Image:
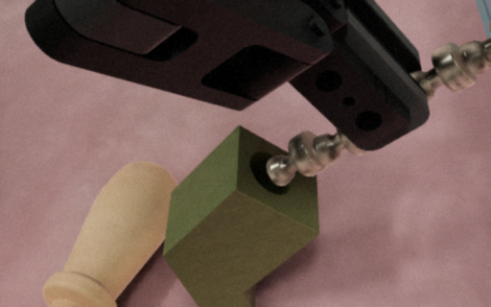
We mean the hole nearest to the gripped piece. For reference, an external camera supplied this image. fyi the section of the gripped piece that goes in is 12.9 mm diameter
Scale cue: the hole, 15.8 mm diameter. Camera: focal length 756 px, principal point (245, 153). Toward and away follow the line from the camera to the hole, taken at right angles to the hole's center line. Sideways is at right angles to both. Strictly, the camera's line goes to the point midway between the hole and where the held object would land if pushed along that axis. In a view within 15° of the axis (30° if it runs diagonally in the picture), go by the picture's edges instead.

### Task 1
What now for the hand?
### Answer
Swing the gripped piece's back end 10 degrees up in the image and 6 degrees towards the camera, pivoting on its leading end. Move the gripped piece 1.5 mm away from the camera. Then push it straight in.
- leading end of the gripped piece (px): (273, 174)
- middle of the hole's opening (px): (270, 172)
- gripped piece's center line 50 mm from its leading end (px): (414, 91)
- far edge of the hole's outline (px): (281, 163)
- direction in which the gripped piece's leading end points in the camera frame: [-0.74, 0.46, 0.49]
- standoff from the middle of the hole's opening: 1.5 mm
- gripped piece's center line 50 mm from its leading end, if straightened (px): (389, 70)
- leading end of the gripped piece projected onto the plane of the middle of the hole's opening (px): (270, 177)
